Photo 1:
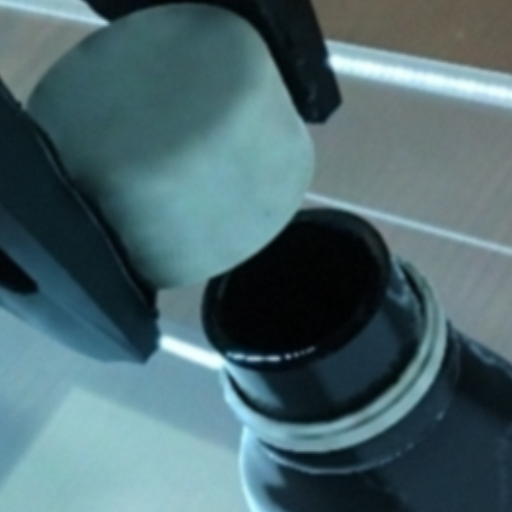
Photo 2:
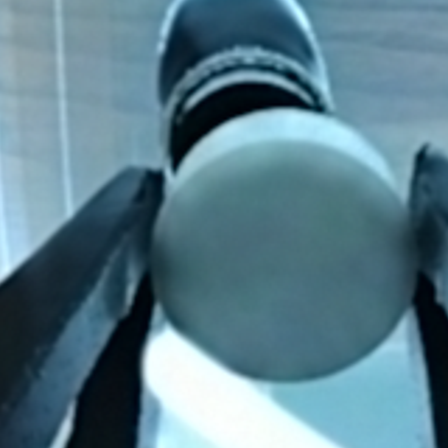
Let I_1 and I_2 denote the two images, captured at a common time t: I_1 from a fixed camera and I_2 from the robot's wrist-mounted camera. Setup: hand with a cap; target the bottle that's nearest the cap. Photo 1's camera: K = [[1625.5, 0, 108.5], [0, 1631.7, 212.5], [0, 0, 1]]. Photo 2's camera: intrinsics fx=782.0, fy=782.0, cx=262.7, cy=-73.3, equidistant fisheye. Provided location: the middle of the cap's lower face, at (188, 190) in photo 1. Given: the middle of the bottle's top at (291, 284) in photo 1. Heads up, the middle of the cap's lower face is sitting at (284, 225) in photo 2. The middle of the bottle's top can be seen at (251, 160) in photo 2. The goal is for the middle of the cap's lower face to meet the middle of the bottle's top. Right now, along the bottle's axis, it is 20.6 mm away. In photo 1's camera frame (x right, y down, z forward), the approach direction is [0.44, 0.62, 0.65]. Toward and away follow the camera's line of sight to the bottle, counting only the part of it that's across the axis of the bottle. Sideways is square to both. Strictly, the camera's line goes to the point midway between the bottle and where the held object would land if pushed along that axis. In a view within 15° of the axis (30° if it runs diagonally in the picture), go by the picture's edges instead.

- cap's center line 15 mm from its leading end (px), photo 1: (138, 94)
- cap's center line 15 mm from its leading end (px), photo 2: (284, 270)
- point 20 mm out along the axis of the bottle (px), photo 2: (257, 202)
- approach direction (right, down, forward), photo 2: [-0.05, 0.04, 1.00]
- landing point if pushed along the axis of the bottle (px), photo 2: (273, 179)
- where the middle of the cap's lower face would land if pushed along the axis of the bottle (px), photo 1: (258, 298)

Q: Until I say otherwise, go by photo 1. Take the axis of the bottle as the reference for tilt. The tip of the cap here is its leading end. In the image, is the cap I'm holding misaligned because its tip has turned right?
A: No

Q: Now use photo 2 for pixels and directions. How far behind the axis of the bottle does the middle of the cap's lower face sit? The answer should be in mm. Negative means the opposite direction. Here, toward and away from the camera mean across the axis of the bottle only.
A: 3.5

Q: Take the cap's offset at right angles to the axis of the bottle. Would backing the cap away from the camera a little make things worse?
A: Yes
